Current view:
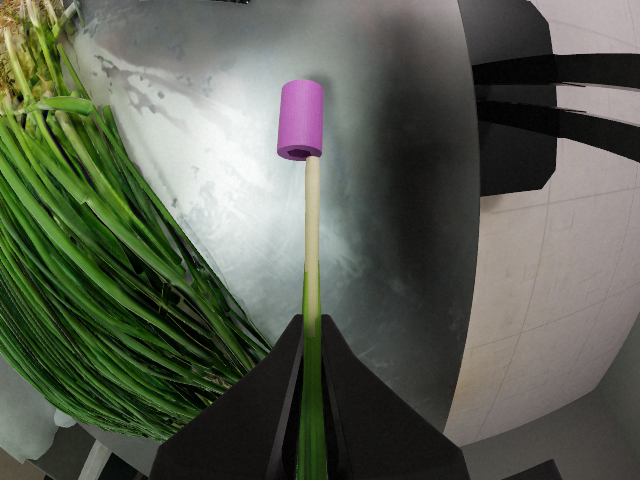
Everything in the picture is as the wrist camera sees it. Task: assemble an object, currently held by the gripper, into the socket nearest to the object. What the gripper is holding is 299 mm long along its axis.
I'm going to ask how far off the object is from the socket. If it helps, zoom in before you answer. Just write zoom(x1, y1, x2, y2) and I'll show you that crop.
zoom(260, 100, 400, 240)
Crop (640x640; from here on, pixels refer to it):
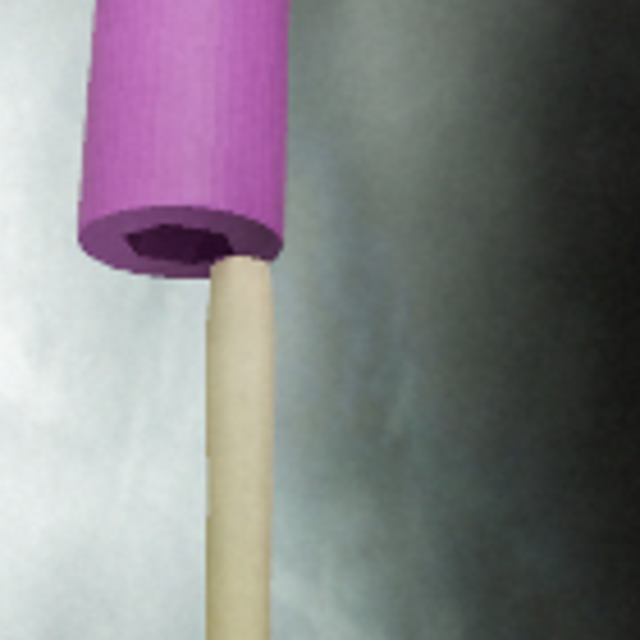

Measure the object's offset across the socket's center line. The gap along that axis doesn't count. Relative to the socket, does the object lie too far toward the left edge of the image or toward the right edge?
It lies too far toward the right edge.

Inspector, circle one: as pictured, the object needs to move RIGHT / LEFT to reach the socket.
Left

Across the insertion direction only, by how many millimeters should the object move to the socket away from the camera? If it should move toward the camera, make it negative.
+10.2 mm

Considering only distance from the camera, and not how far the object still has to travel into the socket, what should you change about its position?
Move it farther from the camera

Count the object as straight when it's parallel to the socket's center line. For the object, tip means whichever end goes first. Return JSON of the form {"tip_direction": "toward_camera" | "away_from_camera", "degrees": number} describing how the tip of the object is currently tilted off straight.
{"tip_direction": "away_from_camera", "degrees": 8}

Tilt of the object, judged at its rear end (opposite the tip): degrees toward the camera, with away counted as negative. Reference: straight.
8°
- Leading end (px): x=241, y=258
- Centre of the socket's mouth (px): x=180, y=244
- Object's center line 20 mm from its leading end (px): x=240, y=449
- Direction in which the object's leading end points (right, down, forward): [0.00, -0.98, 0.22]
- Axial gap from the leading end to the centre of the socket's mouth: 5.2 mm
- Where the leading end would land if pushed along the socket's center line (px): x=243, y=210
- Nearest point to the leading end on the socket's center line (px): x=177, y=291
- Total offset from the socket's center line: 12.0 mm
